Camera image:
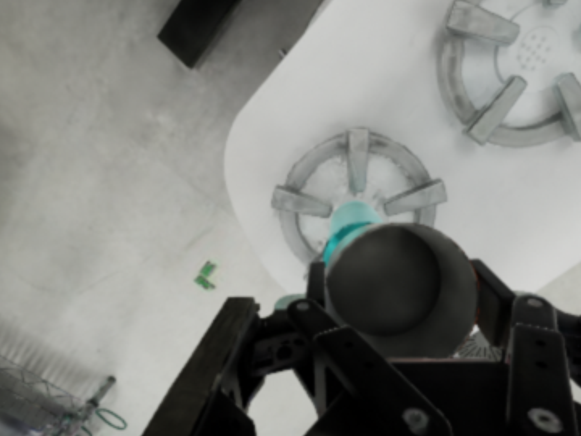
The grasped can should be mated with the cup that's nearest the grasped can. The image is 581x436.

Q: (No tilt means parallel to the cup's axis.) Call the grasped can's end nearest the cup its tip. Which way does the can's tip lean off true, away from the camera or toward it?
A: Away

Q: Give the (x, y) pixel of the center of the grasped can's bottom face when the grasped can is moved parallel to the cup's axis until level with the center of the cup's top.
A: (378, 269)

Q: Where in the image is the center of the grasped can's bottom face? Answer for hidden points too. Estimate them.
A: (381, 279)

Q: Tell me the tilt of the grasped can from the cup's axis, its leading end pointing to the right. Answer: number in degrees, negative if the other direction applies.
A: -5

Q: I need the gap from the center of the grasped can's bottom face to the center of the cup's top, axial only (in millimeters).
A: 13 mm

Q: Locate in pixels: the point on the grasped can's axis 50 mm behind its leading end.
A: (398, 297)

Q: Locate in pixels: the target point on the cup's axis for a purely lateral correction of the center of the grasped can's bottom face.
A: (364, 269)

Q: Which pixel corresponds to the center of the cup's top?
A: (362, 260)

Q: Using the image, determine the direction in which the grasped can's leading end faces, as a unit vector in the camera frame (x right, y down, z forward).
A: [0.04, -0.10, 0.99]

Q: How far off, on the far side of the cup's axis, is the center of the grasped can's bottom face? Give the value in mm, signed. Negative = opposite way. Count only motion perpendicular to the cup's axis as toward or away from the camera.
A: +9

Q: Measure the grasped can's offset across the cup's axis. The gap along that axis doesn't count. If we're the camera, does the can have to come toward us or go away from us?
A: toward us
